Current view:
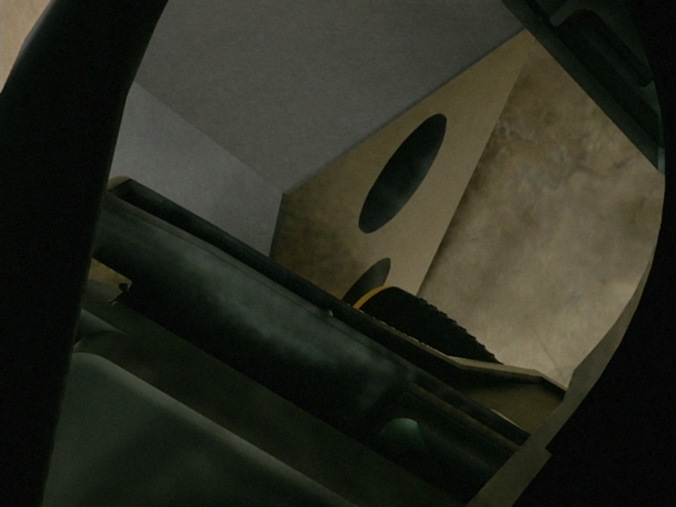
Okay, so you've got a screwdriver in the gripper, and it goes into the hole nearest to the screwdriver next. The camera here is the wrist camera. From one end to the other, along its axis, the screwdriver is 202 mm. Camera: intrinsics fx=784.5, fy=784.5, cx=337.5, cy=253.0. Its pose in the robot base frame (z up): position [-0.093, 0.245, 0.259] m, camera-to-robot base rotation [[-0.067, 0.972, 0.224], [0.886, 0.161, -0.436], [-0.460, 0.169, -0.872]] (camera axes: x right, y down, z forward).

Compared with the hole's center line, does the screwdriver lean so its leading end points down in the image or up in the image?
up
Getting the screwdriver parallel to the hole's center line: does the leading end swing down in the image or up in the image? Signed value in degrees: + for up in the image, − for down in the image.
-6
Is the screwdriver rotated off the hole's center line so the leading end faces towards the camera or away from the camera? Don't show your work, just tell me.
away
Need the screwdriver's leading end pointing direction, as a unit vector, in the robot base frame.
[-0.43, -0.87, -0.23]
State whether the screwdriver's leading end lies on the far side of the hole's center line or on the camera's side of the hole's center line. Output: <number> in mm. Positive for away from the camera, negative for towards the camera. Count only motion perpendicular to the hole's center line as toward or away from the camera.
0.2
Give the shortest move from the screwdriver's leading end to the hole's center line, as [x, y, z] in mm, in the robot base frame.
[0.1, -0.1, 0.3]
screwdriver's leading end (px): [362, 309]
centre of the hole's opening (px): [355, 305]
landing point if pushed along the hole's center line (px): [356, 304]
